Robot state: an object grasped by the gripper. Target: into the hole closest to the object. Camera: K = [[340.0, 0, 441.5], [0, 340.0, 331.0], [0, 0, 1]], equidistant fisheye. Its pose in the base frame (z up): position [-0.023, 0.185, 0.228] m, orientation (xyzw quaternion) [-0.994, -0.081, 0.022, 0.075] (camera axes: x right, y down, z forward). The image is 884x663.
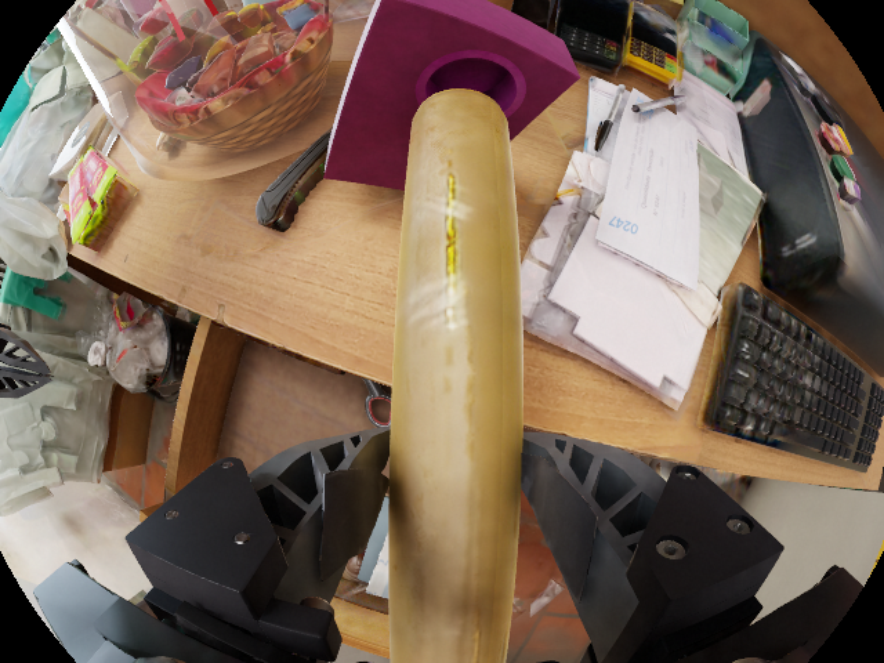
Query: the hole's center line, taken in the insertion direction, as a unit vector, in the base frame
[-0.19, 0.98, 0.00]
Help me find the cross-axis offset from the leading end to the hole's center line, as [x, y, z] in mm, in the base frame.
[6.7, 1.3, -0.4]
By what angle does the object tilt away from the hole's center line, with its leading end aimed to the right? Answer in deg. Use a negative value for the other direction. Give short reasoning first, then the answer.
Leading end at (459, 121)
50 mm back along its center line: (459, 210)
If it were straight, that would be at (466, 213)
The difference has a component of 6.5 px to the left
At about 2.6 px/mm, that's 6.5 / 2.6 = 2.5 mm
Its back end leans asin(2.5 / 50) = 3° that way, so its leading end points to the right
Final answer: 3
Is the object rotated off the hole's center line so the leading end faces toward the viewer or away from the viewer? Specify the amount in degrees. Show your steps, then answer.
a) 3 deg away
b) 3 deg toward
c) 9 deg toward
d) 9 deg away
If it were straight, the object would be seen about 46° from end-on
It's seen about 43° from end-on
Its back end leans 46 - 43 = 3° toward the viewer, so its leading end points away from the viewer
Final answer: a
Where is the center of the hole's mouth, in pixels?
(471, 92)
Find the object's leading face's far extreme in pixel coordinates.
(463, 149)
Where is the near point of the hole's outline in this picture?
(468, 58)
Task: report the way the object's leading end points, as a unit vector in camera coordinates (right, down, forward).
[0.03, -0.98, 0.20]
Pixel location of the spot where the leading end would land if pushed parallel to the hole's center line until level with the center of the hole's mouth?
(457, 92)
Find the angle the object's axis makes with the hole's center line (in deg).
4 deg
